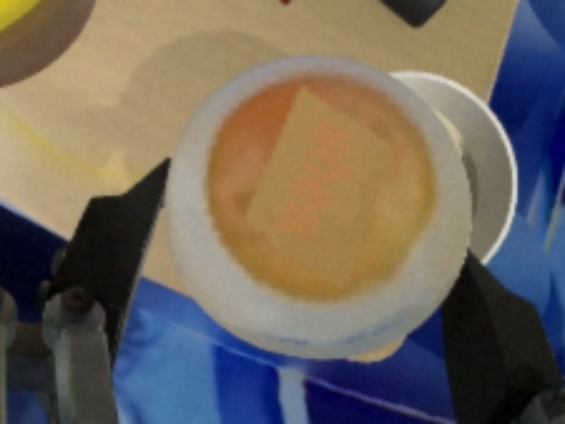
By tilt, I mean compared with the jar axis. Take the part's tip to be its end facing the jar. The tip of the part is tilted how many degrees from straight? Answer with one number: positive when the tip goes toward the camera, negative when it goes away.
+4°

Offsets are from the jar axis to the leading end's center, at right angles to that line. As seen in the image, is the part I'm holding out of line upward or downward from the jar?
downward

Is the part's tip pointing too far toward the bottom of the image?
Yes

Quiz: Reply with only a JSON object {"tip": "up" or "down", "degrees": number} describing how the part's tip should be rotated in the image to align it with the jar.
{"tip": "up", "degrees": 7}

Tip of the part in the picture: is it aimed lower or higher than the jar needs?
lower

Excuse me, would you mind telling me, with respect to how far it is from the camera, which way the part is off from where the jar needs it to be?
Too near the camera
